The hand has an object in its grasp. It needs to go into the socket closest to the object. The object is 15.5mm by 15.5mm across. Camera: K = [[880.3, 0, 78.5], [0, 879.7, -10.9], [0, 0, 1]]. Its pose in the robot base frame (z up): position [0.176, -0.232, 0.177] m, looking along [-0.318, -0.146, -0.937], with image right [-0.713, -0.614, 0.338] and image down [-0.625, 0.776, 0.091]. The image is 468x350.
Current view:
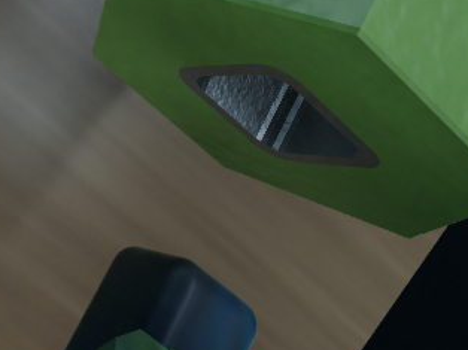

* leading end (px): [193, 274]
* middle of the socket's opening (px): [274, 116]
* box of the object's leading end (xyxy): [120, 236, 270, 316]
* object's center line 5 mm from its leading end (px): [174, 311]
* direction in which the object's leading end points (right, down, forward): [0.50, -0.77, 0.40]
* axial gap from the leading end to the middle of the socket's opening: 2.7 cm
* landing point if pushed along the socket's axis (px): [282, 99]

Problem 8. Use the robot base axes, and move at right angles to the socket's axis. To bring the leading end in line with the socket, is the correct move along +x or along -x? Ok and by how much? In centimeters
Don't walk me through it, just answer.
-x, 0.4 cm

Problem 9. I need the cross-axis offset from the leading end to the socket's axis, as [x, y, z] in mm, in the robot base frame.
[-4.3, 1.5, -5.5]

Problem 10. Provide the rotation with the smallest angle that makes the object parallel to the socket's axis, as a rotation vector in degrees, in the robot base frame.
[-1, 0, 0]

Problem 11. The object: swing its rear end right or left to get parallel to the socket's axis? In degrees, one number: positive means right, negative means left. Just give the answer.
-1

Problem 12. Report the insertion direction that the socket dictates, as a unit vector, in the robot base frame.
[0.00, -0.97, -0.26]

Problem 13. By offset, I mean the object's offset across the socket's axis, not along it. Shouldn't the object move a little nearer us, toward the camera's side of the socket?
No

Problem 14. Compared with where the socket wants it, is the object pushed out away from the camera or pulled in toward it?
Pulled in

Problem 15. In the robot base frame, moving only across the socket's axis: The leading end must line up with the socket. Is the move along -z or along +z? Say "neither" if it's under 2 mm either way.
-z
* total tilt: 1 deg
